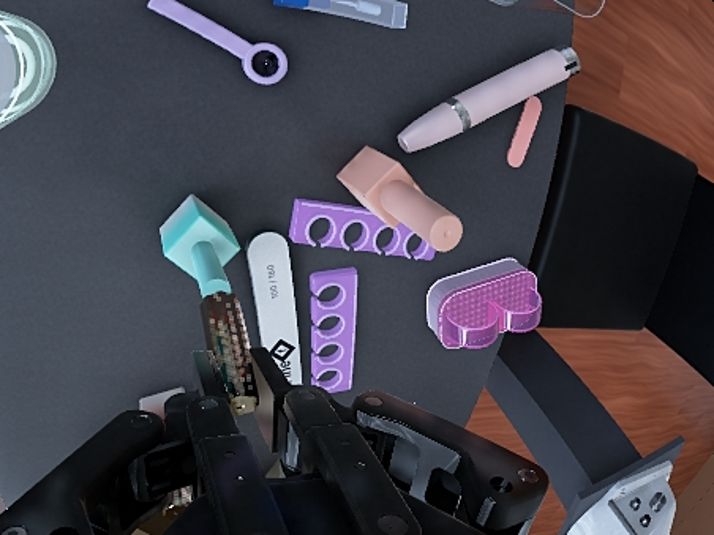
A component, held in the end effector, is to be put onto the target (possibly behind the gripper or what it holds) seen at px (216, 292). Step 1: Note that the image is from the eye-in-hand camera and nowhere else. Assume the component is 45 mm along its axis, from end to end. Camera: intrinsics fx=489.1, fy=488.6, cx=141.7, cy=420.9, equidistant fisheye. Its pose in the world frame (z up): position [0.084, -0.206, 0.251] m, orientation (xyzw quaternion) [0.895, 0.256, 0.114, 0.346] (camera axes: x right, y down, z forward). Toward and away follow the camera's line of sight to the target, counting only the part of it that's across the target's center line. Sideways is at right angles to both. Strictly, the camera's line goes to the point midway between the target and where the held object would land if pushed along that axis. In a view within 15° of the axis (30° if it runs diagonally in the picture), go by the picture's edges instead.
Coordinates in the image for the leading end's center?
[219, 304]
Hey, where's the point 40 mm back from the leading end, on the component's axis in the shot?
[237, 393]
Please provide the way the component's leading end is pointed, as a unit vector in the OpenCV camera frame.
[-0.07, -0.88, 0.47]
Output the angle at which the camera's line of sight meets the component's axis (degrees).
49 degrees
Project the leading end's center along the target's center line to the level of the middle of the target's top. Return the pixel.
[215, 292]
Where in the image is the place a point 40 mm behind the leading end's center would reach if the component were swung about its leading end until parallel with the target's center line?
[238, 366]
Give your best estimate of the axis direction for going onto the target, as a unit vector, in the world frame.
[0.00, 0.00, -1.00]
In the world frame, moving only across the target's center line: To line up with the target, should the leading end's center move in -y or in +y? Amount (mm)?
0 mm
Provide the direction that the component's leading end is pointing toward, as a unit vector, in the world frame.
[-0.21, 0.25, -0.94]
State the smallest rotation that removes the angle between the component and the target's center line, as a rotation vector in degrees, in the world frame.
[-15, -12, 0]
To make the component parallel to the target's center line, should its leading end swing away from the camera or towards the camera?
Away
